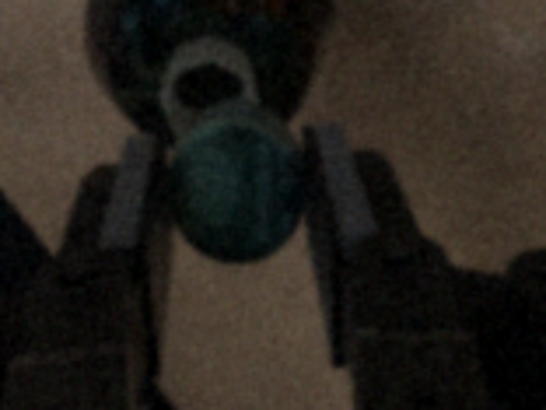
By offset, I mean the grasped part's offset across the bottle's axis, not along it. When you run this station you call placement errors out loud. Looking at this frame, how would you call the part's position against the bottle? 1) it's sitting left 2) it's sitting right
2
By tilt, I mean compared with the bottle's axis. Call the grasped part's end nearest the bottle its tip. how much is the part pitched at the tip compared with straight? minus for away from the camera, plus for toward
-12°
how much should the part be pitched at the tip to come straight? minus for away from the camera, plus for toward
+12°
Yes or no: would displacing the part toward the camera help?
Yes
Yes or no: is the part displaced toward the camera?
No
